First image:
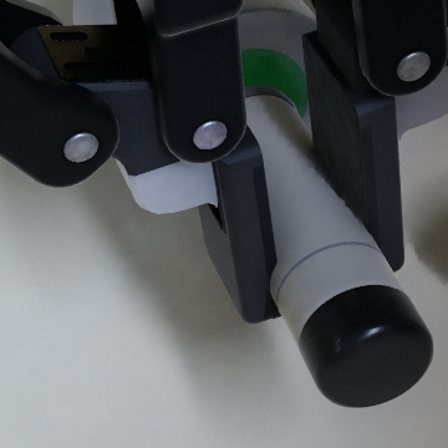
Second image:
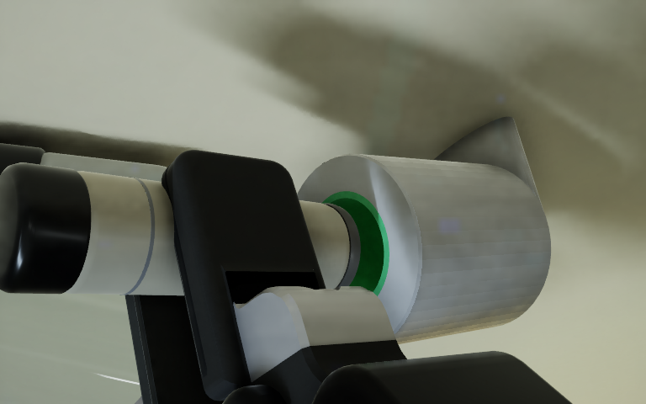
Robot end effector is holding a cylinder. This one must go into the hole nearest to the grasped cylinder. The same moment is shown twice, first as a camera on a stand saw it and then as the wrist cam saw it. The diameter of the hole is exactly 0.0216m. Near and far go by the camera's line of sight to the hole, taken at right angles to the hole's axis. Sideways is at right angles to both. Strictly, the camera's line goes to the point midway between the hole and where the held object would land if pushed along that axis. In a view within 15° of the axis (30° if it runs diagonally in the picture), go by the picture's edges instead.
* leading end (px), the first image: x=245, y=126
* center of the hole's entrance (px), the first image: x=243, y=109
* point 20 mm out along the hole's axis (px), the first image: x=284, y=169
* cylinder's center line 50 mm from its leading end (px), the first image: x=352, y=323
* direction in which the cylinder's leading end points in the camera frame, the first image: [-0.19, -0.66, 0.72]
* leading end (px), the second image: x=329, y=251
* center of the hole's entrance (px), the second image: x=345, y=251
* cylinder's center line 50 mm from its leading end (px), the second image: x=73, y=231
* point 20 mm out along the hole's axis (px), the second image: x=264, y=255
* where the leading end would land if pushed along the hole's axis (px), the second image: x=351, y=250
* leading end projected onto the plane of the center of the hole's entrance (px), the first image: x=233, y=109
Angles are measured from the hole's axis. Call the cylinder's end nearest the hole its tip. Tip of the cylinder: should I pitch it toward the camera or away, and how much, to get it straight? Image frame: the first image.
Away, 4°
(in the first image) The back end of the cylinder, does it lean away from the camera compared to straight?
Yes
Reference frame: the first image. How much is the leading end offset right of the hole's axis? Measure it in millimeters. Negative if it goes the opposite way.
-1.5
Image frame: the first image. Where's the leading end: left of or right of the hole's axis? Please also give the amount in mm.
left, 1.5 mm
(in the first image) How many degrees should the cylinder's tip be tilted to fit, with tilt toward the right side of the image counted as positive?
-3°
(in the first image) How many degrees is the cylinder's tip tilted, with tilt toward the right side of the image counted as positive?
3°
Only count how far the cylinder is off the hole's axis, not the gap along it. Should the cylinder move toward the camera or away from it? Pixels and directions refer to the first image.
away
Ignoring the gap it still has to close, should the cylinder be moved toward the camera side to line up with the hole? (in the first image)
No
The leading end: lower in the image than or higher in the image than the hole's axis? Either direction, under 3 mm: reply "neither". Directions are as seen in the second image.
neither
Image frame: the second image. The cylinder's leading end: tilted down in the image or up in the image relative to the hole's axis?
down
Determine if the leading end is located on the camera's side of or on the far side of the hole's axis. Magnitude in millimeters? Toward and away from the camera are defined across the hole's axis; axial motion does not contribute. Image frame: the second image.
camera's side, 1.9 mm
